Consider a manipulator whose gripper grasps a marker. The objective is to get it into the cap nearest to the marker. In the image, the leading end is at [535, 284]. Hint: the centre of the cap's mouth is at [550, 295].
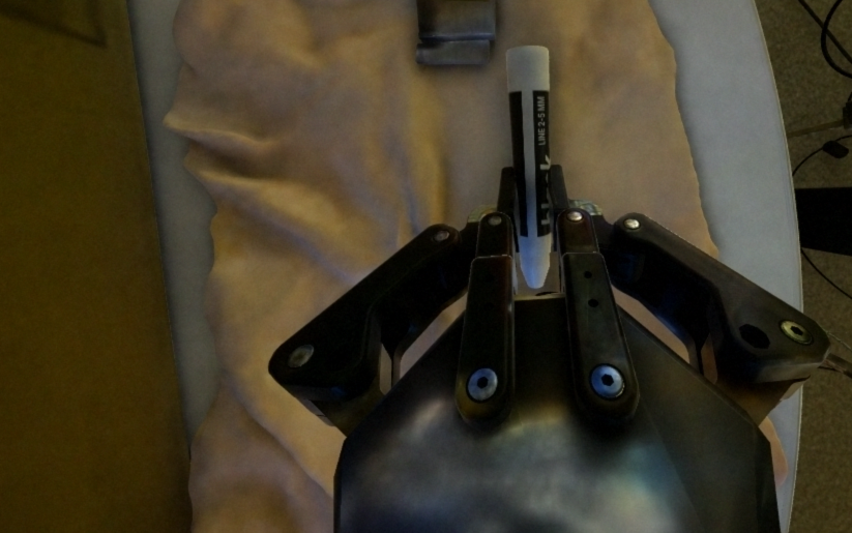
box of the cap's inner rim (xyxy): [535, 291, 564, 300]
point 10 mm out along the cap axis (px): [549, 276]
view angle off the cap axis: 73.4 degrees
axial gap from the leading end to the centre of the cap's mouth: 6.6 mm
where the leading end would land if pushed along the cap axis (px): [535, 297]
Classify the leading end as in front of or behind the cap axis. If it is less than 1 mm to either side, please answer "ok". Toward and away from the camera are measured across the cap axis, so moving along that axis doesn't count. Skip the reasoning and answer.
in front
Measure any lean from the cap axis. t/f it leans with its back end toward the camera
true
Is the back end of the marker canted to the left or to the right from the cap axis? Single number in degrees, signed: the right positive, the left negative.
-0.7
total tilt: 14.6 degrees
